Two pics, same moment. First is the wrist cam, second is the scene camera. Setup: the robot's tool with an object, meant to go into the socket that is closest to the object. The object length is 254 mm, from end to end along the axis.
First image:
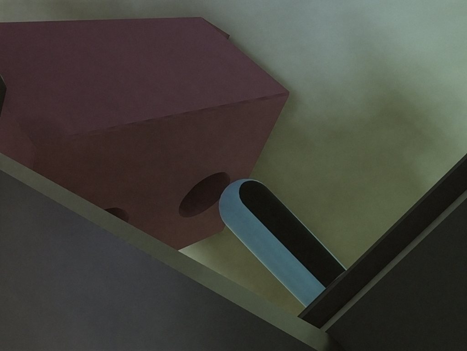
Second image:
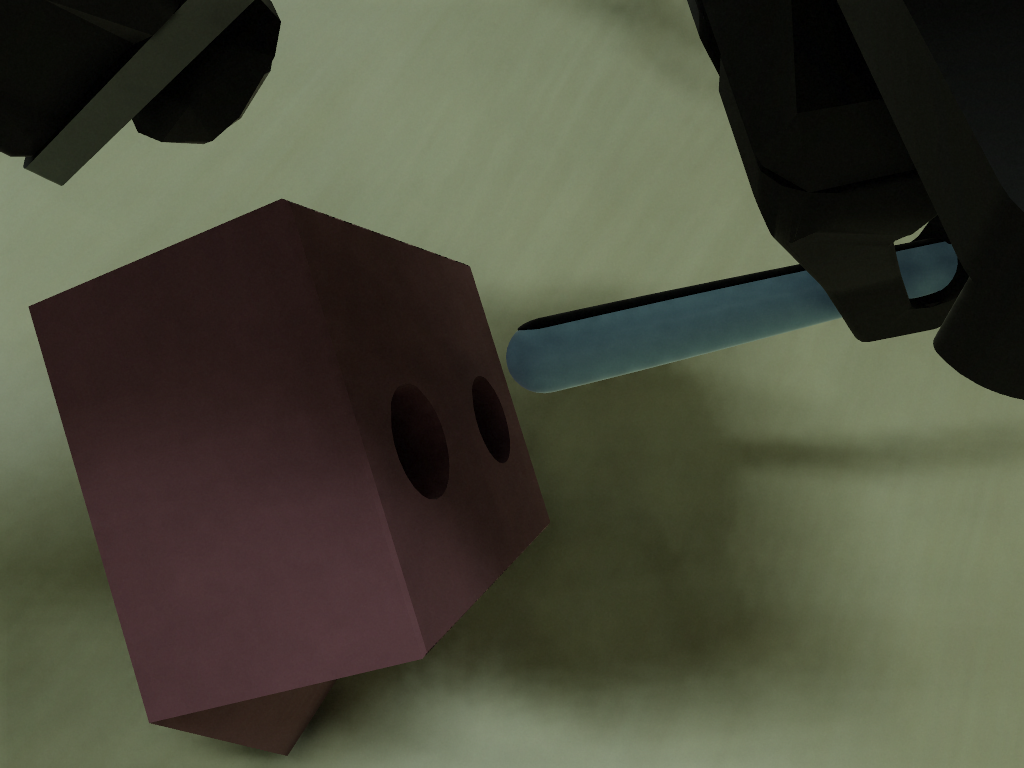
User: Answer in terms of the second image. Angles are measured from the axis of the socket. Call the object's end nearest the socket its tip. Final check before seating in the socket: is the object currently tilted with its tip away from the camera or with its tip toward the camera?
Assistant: It is tilted with its tip 6° toward the camera.
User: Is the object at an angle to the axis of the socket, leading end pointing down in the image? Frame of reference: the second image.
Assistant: No
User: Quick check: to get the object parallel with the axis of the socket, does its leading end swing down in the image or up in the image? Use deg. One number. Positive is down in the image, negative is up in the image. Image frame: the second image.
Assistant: 6
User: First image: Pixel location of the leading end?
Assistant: (228, 186)
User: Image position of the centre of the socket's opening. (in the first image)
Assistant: (205, 195)
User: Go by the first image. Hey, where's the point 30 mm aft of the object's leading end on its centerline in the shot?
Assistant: (310, 273)
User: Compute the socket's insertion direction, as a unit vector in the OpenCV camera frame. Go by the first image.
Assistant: [-0.63, -0.65, 0.43]
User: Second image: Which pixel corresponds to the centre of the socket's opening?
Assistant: (491, 419)
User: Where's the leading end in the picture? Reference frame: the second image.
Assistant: (507, 364)
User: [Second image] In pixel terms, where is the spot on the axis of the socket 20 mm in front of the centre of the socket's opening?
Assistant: (599, 385)
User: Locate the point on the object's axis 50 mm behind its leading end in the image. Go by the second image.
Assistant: (798, 302)
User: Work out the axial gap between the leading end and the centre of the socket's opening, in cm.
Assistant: 0.57 cm
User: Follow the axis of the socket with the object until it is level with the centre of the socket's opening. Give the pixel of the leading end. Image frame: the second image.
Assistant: (478, 374)
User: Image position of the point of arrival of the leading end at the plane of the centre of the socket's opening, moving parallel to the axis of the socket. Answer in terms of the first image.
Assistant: (215, 172)
